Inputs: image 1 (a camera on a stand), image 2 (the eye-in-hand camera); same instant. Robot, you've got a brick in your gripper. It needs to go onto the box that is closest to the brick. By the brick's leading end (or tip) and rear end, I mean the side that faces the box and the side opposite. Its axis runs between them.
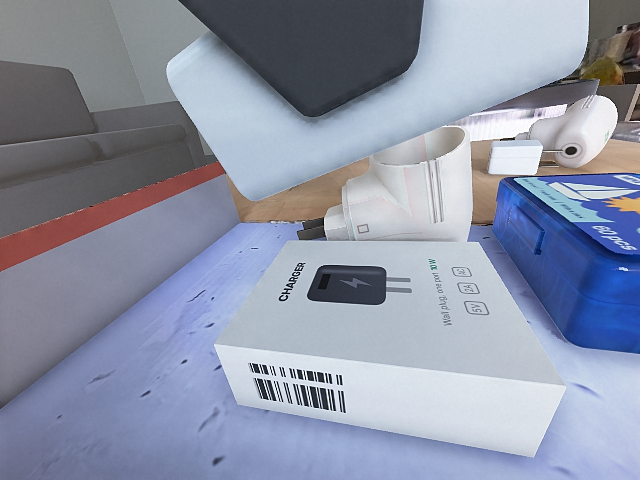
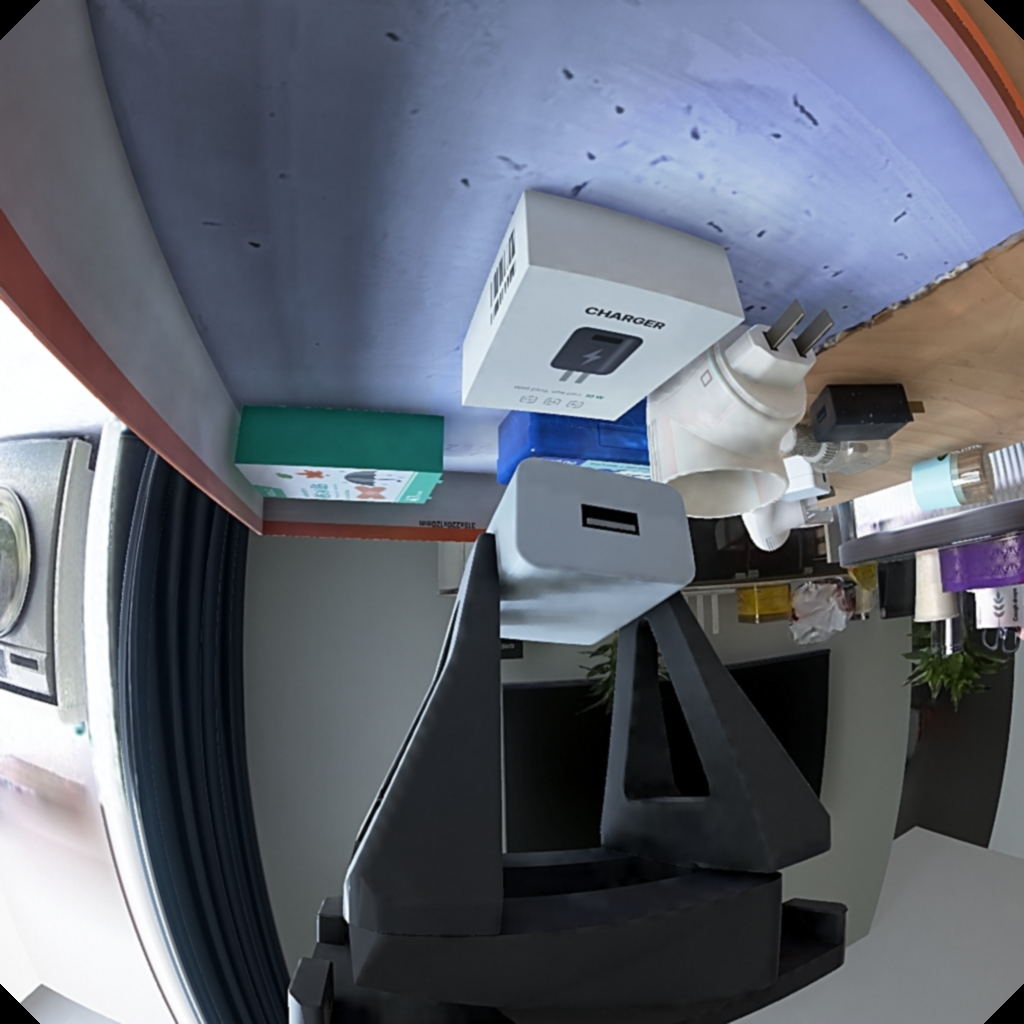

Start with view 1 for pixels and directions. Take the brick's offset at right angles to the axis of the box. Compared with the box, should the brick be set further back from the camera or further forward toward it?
Further back

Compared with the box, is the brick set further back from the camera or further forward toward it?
Further forward

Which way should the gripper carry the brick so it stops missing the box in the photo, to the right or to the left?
It should carry it to the left.

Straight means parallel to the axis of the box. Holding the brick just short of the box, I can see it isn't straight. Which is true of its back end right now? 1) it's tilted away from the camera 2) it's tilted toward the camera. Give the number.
2

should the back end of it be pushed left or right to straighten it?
right
